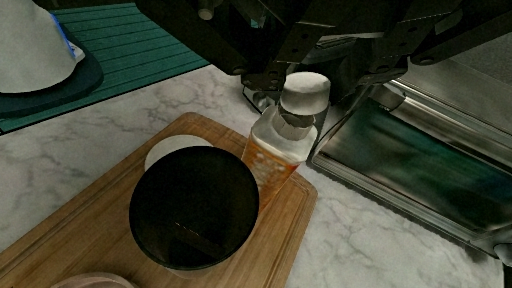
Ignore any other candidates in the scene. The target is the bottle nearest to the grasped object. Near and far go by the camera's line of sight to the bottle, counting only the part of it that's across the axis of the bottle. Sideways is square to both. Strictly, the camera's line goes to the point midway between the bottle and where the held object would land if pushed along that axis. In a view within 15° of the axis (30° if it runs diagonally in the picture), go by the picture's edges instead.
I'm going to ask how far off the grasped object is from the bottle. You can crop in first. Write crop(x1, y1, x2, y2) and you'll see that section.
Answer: crop(260, 50, 360, 150)
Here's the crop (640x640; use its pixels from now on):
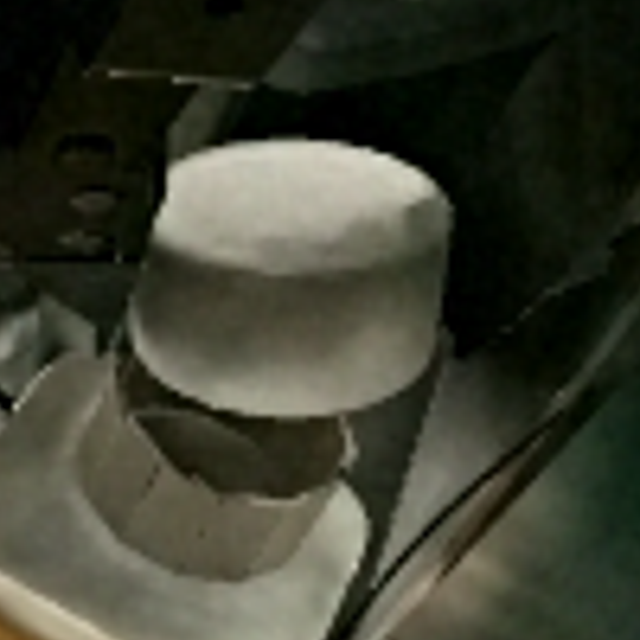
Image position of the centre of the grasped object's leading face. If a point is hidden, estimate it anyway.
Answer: (279, 338)
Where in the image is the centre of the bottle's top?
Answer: (236, 409)
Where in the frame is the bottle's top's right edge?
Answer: (351, 471)
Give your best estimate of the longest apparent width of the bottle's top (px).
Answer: 255 px
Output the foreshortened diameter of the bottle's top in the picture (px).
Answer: 162 px
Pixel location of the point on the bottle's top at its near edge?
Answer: (192, 486)
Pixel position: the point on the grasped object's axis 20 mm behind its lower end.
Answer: (292, 205)
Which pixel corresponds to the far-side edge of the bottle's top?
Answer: (274, 341)
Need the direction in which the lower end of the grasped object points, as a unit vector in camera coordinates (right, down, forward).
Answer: [0.06, 0.74, 0.67]
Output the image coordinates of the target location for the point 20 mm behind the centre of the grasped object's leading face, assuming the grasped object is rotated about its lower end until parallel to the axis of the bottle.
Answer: (343, 224)
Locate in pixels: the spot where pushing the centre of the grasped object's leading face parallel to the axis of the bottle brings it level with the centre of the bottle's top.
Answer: (255, 381)
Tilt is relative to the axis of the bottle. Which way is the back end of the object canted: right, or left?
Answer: It's canted left.
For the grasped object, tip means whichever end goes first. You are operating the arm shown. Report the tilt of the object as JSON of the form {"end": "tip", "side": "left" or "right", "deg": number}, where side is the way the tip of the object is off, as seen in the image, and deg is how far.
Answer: {"end": "tip", "side": "right", "deg": 20}
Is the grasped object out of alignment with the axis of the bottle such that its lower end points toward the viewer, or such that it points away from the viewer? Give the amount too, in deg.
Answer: toward, 2°
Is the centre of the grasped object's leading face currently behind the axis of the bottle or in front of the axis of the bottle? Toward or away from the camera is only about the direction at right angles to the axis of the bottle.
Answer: behind
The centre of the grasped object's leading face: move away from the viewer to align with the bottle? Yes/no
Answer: no
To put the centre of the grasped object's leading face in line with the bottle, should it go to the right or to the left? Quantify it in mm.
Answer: left, 0.4 mm
